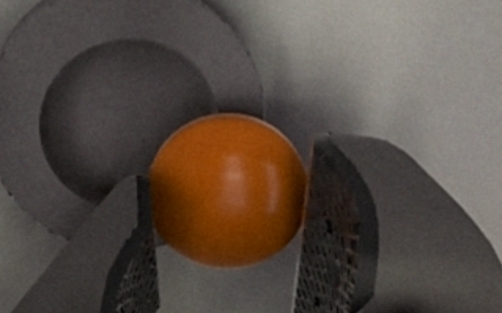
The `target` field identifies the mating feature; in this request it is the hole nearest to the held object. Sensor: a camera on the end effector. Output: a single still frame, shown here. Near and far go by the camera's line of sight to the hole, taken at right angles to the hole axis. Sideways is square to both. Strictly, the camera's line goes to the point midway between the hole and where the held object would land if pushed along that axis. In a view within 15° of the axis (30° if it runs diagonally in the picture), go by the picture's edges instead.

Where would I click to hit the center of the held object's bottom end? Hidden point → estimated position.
(227, 184)
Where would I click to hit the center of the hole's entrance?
(131, 129)
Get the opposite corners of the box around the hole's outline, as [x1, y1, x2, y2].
[39, 39, 218, 210]
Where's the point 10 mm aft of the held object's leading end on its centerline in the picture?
(227, 205)
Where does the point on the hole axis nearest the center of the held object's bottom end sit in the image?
(135, 139)
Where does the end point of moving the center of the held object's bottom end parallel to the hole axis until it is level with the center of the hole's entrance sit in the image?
(220, 172)
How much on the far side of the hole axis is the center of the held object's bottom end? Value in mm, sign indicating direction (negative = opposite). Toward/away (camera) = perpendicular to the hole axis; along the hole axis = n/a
16.3
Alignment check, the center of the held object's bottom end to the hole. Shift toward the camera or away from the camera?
Toward
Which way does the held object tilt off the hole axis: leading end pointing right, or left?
Right
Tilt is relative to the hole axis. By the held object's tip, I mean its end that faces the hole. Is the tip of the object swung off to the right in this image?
Yes.
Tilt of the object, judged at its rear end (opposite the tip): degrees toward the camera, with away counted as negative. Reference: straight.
6.2°
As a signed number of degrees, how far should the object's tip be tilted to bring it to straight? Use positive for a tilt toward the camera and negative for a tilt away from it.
+6.2°
